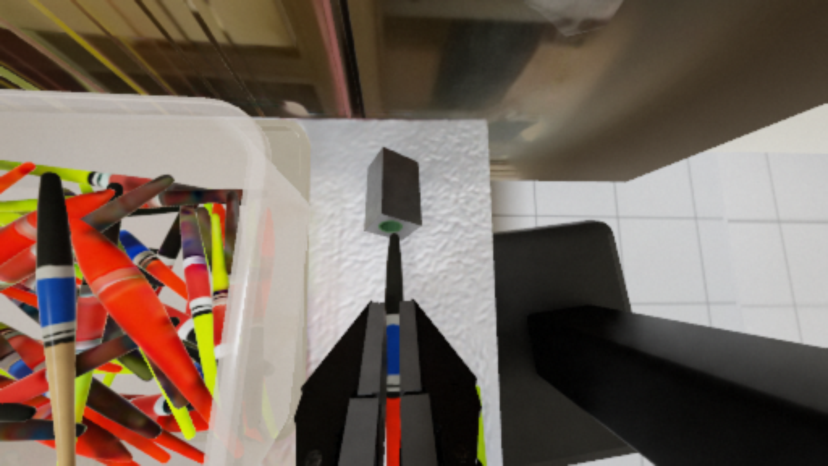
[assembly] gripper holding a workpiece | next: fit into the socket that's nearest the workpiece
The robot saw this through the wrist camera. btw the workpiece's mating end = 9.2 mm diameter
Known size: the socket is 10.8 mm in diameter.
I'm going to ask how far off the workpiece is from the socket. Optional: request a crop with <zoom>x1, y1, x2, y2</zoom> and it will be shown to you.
<zoom>270, 160, 440, 330</zoom>
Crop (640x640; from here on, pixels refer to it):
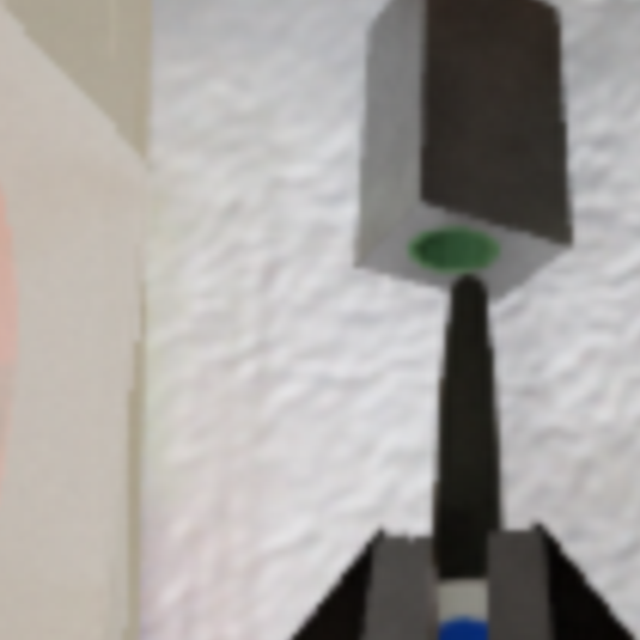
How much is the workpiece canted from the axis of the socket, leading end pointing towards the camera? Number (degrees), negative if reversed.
0
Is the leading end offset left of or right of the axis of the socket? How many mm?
2.0 mm right
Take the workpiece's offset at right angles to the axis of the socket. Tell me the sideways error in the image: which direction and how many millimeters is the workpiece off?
Right, 2.0 mm
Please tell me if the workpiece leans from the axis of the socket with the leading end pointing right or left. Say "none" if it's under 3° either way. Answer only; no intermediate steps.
none
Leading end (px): [467, 280]
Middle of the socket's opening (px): [453, 251]
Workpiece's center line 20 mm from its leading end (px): [468, 414]
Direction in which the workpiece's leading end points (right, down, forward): [-0.04, -0.88, 0.47]
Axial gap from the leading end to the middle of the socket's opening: 4.3 mm
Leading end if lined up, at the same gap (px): [453, 277]
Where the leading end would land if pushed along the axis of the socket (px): [467, 253]
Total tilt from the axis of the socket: 0°
